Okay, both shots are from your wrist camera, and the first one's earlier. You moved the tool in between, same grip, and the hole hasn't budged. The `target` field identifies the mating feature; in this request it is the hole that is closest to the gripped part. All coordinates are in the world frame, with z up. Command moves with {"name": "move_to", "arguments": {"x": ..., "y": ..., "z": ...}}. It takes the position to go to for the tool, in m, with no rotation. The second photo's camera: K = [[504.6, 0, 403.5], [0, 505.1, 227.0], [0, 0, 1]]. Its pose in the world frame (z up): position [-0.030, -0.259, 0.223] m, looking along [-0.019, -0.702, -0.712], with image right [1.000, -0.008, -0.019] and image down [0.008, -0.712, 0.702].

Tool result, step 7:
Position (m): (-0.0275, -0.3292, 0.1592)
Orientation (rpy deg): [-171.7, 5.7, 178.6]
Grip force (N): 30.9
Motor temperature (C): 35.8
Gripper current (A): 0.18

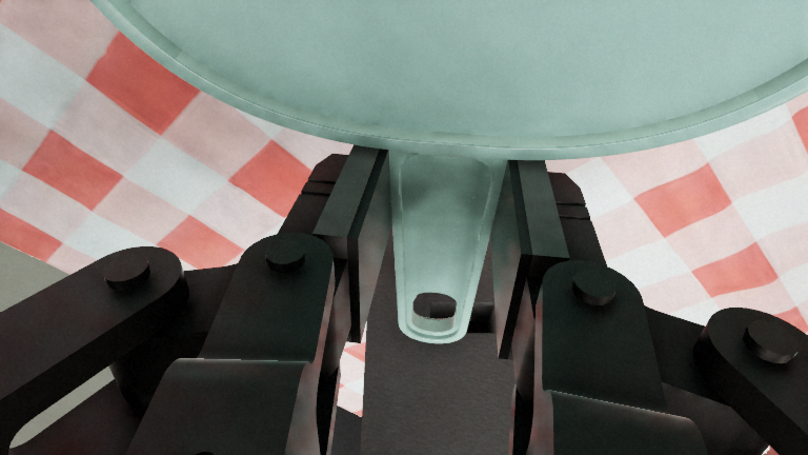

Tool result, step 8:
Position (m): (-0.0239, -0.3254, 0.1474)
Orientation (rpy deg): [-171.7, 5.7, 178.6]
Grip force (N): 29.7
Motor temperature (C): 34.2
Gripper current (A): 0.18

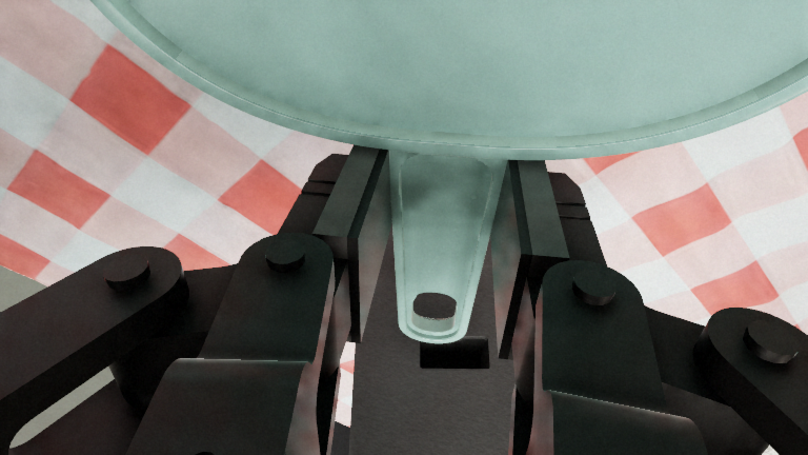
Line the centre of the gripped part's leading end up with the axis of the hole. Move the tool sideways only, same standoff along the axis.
{"name": "move_to", "arguments": {"x": -0.0154, "y": -0.3255, "z": 0.1478}}
